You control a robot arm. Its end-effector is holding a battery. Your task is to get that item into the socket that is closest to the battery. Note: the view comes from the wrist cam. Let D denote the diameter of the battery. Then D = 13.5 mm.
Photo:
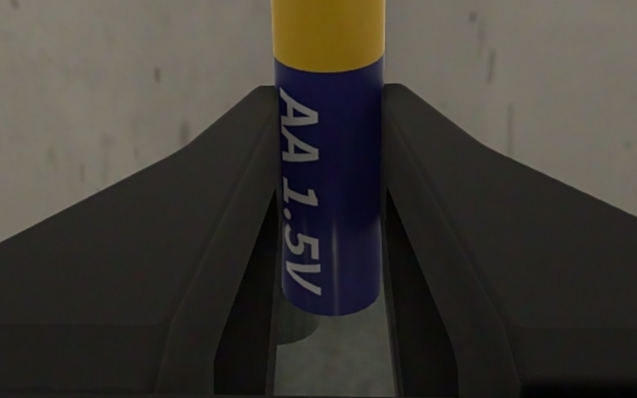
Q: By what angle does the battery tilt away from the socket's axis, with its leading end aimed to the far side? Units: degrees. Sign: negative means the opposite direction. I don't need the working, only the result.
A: 3.3
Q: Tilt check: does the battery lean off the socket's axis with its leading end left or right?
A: Right
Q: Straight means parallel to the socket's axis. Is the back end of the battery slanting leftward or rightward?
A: It slants leftward.
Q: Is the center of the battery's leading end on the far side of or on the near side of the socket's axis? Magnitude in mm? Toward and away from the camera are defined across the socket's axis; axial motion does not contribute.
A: Near side, 2.3 mm
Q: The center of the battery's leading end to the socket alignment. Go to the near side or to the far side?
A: Far side
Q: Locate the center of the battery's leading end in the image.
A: [331, 287]
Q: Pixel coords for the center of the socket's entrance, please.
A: [268, 314]
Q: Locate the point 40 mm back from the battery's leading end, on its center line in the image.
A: [328, 16]
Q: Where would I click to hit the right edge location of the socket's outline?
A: [320, 318]
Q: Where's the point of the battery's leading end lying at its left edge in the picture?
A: [282, 286]
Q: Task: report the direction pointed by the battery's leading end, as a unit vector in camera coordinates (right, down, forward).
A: [0.06, 0.89, 0.45]
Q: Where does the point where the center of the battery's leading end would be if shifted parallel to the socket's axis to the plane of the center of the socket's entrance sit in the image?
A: [327, 329]
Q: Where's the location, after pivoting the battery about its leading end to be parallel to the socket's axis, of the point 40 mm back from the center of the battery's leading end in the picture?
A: [355, 11]
